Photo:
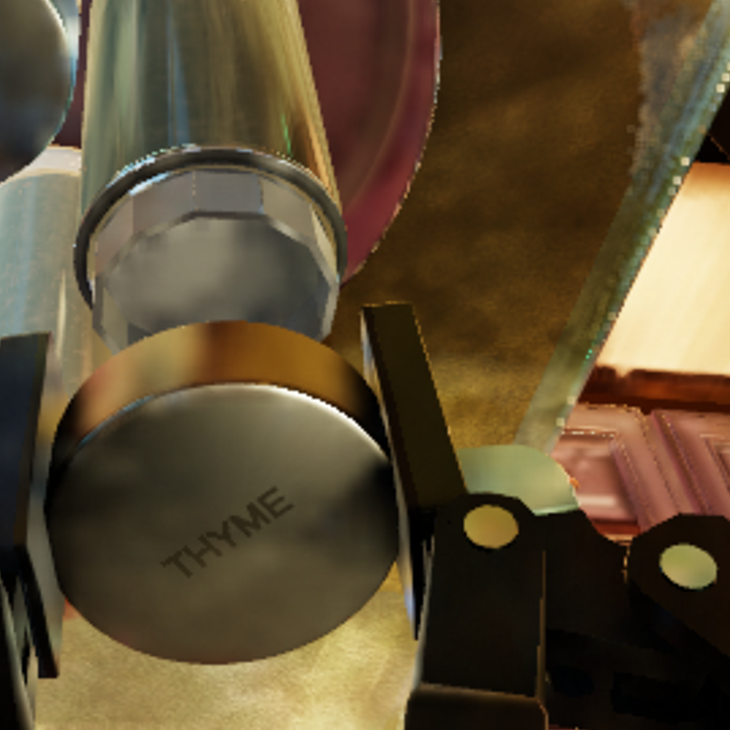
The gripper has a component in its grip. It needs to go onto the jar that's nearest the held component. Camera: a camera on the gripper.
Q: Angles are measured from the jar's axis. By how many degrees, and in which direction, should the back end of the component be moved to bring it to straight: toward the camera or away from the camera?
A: 10.9°, away from the camera

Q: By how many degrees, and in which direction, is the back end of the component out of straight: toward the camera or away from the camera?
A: 10.9°, toward the camera

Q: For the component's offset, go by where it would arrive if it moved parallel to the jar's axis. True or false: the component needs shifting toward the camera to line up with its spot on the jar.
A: False

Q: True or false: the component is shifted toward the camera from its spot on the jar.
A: True

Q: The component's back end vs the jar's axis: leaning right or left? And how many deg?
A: 0.0°

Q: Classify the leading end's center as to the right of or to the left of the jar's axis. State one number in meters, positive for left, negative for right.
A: 0.001
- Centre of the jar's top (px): (216, 306)
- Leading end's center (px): (223, 464)
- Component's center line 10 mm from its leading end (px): (226, 517)
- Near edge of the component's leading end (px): (212, 320)
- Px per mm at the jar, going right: 6.7
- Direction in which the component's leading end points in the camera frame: [-0.11, -0.41, 0.90]
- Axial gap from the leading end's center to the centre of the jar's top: 0.032 m
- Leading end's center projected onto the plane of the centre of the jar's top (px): (211, 294)
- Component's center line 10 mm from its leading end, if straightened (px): (227, 528)
